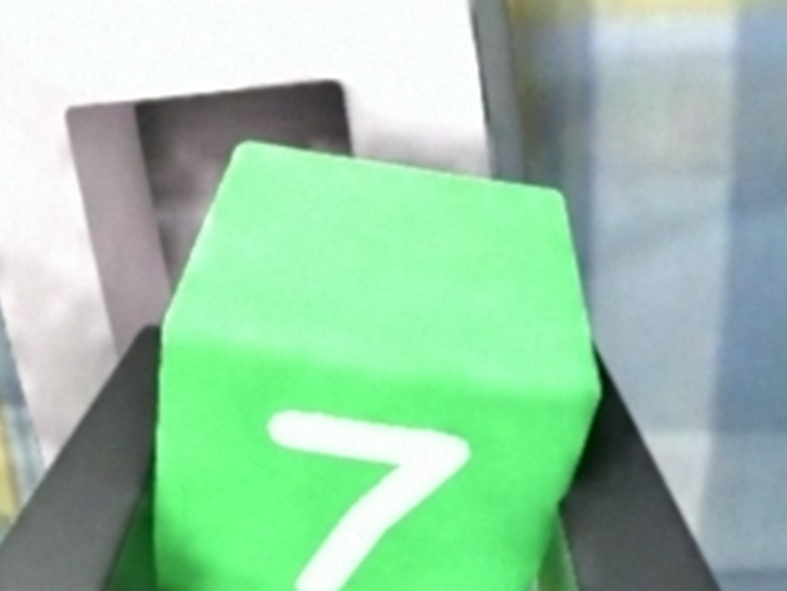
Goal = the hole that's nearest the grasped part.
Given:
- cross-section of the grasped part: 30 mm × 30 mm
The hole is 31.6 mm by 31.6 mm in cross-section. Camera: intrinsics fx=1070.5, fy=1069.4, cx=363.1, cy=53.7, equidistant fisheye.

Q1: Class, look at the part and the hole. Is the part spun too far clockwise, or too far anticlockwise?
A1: clockwise
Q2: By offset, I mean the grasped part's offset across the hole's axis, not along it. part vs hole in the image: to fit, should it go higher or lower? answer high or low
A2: high
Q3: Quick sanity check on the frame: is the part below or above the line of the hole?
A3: Below
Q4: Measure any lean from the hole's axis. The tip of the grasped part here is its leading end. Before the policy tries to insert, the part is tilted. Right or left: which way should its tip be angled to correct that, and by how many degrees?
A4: Right, 7 degrees
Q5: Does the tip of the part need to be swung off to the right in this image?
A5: Yes.
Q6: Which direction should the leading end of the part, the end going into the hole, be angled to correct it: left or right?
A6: right
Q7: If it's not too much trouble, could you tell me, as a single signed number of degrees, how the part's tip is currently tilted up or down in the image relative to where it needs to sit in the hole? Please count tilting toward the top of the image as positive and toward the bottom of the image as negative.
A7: +9°
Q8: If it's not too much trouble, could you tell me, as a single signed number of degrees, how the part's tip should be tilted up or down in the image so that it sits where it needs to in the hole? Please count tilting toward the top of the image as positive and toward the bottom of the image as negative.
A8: -9°
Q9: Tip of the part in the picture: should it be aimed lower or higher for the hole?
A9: lower
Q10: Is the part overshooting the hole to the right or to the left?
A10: right
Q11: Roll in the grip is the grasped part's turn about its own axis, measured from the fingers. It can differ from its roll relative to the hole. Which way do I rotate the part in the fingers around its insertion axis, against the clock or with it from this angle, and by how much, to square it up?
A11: Against the clock, 10°
